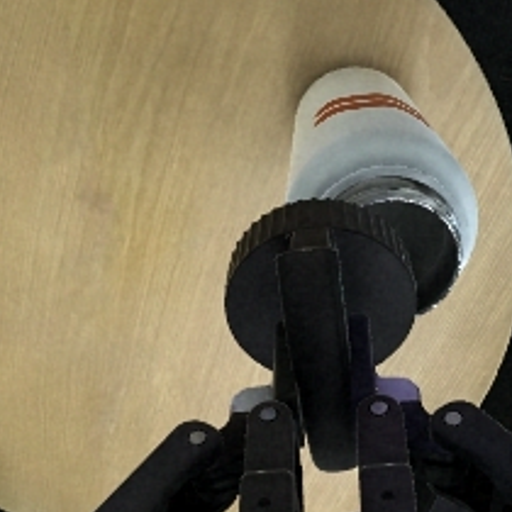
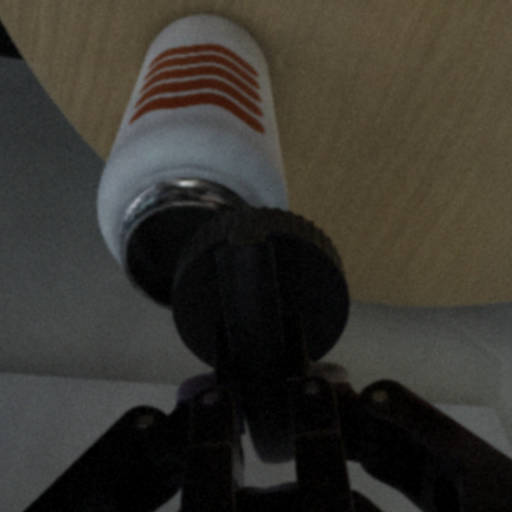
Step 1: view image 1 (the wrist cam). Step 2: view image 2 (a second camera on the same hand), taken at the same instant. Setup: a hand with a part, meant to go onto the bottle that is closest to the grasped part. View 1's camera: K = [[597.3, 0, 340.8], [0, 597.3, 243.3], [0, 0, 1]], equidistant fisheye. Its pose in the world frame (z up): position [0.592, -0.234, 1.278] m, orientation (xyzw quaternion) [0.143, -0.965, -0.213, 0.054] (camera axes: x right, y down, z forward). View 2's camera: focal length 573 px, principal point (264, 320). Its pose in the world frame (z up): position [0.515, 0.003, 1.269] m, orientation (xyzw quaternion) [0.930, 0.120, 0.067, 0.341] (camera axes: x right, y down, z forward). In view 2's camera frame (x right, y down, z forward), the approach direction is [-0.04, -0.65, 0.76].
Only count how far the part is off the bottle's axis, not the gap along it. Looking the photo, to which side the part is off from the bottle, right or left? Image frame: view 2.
Right
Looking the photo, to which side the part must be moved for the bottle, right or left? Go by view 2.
Left
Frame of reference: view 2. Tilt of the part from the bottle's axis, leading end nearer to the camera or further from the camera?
further
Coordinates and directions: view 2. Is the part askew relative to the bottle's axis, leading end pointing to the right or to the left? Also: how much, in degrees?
right, 1°
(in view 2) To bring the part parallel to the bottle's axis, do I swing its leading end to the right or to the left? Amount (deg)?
left, 1°
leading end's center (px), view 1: (319, 279)
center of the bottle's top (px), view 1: (392, 263)
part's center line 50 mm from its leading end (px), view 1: (324, 370)
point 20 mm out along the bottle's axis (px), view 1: (398, 288)
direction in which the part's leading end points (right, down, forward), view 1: [-0.06, -0.52, 0.86]
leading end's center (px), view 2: (260, 283)
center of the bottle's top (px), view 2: (190, 262)
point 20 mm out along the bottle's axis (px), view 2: (187, 291)
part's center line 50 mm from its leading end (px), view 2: (263, 360)
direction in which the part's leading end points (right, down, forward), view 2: [-0.03, -0.57, 0.82]
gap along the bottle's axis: 15.0 mm
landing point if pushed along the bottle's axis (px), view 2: (258, 262)
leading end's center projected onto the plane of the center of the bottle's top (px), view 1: (319, 261)
